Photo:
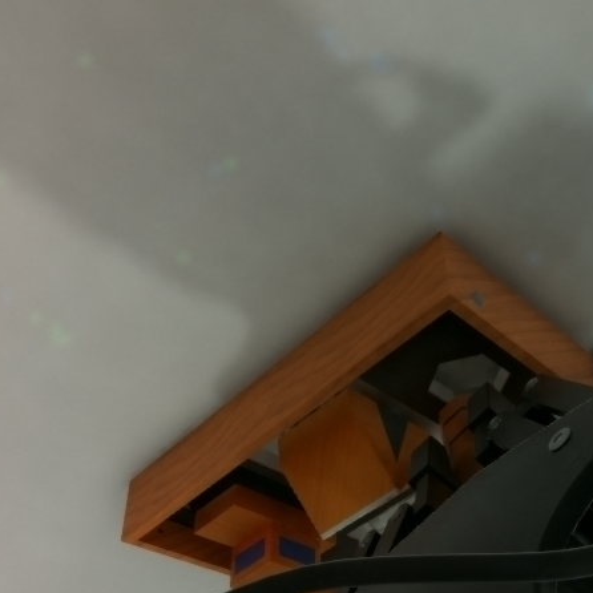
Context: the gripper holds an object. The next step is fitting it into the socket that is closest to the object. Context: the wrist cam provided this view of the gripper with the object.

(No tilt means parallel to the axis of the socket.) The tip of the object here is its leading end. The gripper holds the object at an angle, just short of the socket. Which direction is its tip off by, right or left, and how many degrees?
Left, 6 degrees
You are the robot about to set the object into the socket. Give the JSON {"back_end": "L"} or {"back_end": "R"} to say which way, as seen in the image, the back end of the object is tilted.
{"back_end": "R"}
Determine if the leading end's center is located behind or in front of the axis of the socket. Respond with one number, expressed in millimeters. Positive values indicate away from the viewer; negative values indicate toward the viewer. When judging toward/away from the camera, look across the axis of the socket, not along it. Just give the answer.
+10.2
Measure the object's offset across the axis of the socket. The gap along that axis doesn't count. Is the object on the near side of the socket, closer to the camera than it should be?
No
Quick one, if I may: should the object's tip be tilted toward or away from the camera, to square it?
Toward
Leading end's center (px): (468, 417)
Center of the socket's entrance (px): (468, 383)
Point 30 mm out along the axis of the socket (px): (484, 484)
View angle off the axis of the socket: 49°
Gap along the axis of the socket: 2.5 mm
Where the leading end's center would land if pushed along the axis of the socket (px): (467, 410)
